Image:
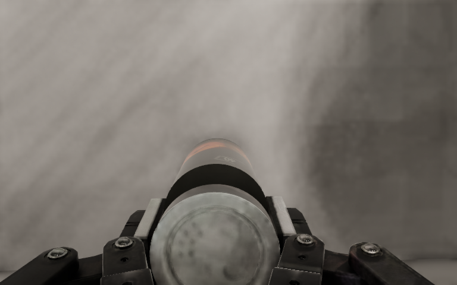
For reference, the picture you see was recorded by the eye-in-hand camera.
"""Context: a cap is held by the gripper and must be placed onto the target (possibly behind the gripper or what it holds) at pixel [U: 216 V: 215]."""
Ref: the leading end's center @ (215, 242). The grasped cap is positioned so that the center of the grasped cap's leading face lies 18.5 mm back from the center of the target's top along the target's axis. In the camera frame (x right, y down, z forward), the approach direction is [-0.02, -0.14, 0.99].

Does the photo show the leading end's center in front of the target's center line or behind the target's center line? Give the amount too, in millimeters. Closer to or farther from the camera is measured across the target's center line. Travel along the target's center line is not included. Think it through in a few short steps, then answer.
Leading end at (215, 242), target at (216, 215)
Gap along the axis ≈ 18.5 mm
Pushed straight on, it lands at (216, 223)
Its miss has a component of 8.6 px away from the viewer
Scale that way ≈ 2.51 px/mm
Offset = 8.6 / 2.51 = 3.4 mm
Answer: 3.4 mm behind
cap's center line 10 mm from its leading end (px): (215, 253)
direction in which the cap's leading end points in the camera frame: [-0.01, -0.12, 0.99]
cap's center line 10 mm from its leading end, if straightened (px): (215, 254)
